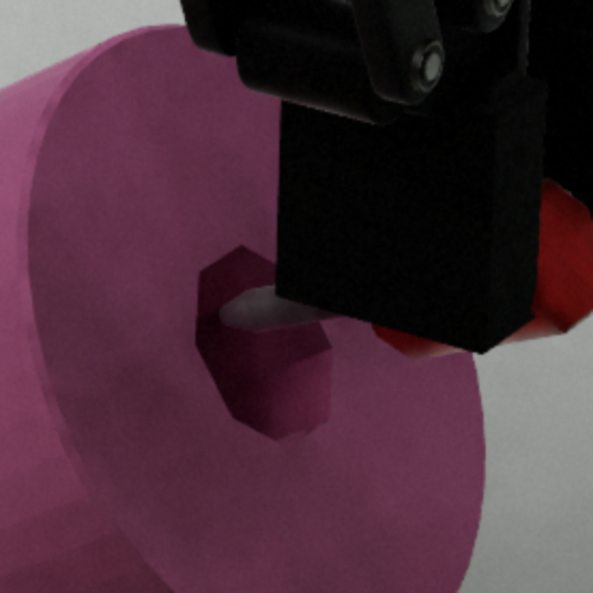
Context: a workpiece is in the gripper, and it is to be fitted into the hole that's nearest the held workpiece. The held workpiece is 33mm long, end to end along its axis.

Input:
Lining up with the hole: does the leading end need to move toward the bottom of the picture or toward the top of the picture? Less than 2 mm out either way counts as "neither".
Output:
Down

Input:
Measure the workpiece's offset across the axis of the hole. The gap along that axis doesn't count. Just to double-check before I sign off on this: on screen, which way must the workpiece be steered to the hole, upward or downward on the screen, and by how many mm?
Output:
Downward, 3.4 mm

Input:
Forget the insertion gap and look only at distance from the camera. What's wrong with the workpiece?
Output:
Too close to the camera.

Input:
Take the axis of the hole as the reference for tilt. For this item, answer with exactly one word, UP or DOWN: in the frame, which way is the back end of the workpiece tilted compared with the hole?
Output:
DOWN
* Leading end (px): [223, 316]
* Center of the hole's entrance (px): [264, 346]
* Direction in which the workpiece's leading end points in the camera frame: [-0.79, 0.13, 0.60]
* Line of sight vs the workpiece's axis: 52.7 degrees
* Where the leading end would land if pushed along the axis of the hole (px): [192, 329]
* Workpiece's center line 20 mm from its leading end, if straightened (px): [413, 236]
